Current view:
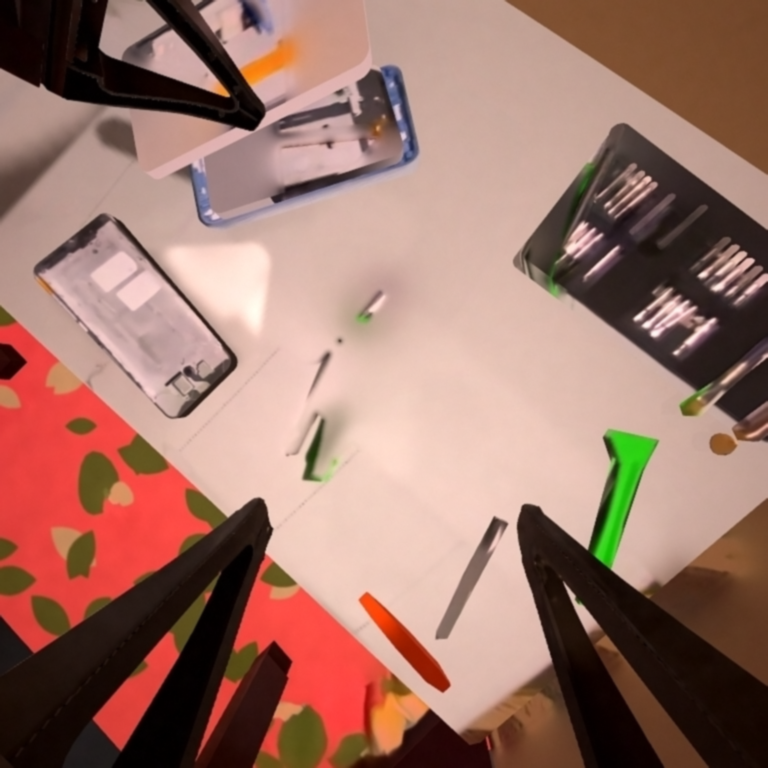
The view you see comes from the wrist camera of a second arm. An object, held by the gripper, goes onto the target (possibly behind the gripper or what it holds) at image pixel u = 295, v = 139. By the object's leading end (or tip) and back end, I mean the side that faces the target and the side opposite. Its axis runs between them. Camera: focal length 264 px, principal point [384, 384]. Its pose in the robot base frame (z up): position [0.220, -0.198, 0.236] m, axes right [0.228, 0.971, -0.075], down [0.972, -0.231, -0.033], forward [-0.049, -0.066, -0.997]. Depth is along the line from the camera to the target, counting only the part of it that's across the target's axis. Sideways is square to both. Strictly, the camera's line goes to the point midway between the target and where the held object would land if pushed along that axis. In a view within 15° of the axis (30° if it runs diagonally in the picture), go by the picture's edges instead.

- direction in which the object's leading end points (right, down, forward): [0.21, 0.01, 0.98]
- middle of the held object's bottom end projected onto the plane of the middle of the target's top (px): [278, 137]

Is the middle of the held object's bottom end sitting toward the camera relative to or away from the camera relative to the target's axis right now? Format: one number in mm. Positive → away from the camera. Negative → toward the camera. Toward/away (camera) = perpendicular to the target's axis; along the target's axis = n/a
+7.7

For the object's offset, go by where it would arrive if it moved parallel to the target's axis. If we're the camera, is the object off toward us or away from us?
away from us

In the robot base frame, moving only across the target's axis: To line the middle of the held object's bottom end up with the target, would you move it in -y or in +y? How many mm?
+y, 12.5 mm

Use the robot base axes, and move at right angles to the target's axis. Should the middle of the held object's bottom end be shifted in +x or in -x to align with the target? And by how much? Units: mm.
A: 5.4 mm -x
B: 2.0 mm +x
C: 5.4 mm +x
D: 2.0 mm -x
C

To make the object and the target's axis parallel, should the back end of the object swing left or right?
right

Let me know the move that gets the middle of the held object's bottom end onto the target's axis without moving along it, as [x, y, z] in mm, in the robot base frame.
[5.4, 12.5, 0.0]

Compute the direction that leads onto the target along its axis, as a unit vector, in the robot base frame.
[0.00, 0.00, -1.00]

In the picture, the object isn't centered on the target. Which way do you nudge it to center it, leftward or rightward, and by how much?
Rightward, 11.2 mm

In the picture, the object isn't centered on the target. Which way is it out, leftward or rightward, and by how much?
Leftward, 11.2 mm

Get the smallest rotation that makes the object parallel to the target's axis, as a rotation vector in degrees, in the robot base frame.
[-8, 0, 0]

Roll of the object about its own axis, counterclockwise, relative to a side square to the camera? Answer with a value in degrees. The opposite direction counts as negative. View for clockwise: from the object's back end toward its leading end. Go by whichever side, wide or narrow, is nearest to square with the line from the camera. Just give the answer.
-18
